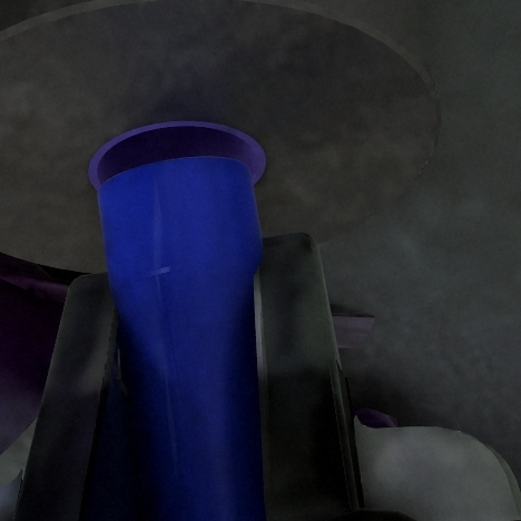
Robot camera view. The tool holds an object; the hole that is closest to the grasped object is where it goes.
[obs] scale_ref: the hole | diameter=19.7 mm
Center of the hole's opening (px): (177, 170)
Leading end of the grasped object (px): (174, 181)
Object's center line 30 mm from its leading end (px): (217, 462)
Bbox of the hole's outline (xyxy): [96, 126, 257, 207]
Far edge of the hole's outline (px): (180, 207)
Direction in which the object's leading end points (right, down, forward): [-0.16, -0.94, 0.29]
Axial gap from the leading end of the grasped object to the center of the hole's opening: 6.6 mm
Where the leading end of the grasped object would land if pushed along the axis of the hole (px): (170, 131)
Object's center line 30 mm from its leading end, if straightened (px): (194, 456)
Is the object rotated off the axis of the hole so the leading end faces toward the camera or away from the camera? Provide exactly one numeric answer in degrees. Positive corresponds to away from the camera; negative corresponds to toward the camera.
-13
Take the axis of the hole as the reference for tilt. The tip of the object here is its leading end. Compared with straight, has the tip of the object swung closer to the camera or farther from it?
closer
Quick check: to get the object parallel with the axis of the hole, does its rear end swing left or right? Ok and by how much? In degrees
Left, 4°
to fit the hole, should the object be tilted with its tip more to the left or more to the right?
right
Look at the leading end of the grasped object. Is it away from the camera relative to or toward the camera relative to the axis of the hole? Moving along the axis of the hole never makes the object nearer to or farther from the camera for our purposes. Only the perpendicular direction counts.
Toward
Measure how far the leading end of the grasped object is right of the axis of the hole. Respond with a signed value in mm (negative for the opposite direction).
-0.5
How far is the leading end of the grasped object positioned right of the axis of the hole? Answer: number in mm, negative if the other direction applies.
-0.5
